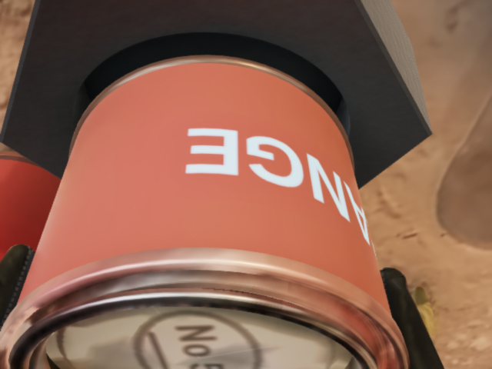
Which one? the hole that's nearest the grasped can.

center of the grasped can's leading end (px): [212, 181]
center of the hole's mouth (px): [213, 139]
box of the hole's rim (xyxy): [72, 32, 349, 208]
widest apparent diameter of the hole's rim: 277 px
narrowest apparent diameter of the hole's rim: 175 px
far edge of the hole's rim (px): [210, 208]
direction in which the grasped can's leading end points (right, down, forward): [0.00, -0.66, 0.75]
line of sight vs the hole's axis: 52°
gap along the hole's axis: 19.7 mm
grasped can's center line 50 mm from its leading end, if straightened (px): [205, 359]
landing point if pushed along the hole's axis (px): [215, 127]

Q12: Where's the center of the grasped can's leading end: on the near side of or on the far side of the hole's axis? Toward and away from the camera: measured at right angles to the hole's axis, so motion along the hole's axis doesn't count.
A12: near side

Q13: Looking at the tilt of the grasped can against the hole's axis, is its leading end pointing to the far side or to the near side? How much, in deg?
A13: far side, 15°

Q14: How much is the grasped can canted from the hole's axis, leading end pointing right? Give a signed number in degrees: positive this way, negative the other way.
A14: +1
